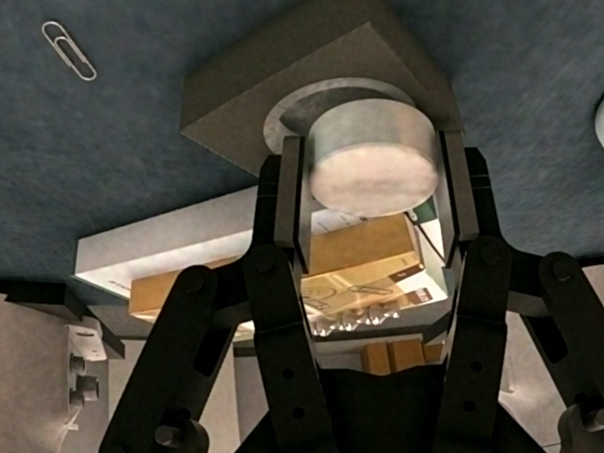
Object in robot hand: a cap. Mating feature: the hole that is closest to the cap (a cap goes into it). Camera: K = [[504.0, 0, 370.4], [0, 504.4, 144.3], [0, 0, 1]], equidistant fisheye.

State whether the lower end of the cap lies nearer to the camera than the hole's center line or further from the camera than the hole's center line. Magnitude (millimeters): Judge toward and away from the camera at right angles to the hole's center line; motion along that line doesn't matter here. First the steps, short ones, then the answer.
Leading end at (371, 141), hole at (341, 129)
Gap along the axis ≈ 2.8 mm
Pushed straight in, it lands at (370, 134)
Its miss has a component of 8.8 px further from the camera
Scale that way ≈ 1.79 px/mm
Offset = 8.8 / 1.79 = 4.9 mm
Answer: 4.9 mm further
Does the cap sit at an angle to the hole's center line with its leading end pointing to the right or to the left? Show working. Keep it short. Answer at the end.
Leading end at (371, 141)
10 mm back along its center line: (373, 166)
If it were straight, that would be at (376, 167)
The difference has a component of 3.2 px to the left
At about 3.24 px/mm, that's 3.2 / 3.24 = 1.0 mm
Its rear end leans asin(1.0 / 10) = 6° that way, so its leading end points to the right
Answer: Right
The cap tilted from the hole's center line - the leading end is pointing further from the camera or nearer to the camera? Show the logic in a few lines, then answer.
Leading end at (371, 141)
10 mm back along its center line: (373, 166)
If it were straight, that would be at (376, 167)
The difference has a component of 1.2 px nearer to the camera
At about 1.64 px/mm, that's 1.2 / 1.64 = 0.7 mm
Its rear end leans asin(0.7 / 10) = 4° that way, so its leading end points further from the camera
Answer: Further
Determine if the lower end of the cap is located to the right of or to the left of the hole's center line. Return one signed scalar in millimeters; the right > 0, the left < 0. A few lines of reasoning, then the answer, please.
Leading end at (371, 141), hole at (341, 129)
Gap along the axis ≈ 2.8 mm
Pushed straight in, it lands at (370, 134)
Its miss has a component of 27.8 px to the right
Scale that way ≈ 3.13 px/mm
Offset = 27.8 / 3.13 = 8.9 mm
Answer: 8.9
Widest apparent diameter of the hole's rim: 132 px
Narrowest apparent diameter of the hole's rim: 77 px
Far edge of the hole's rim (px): (348, 163)
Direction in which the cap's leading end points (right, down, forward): [-0.04, -0.79, 0.61]
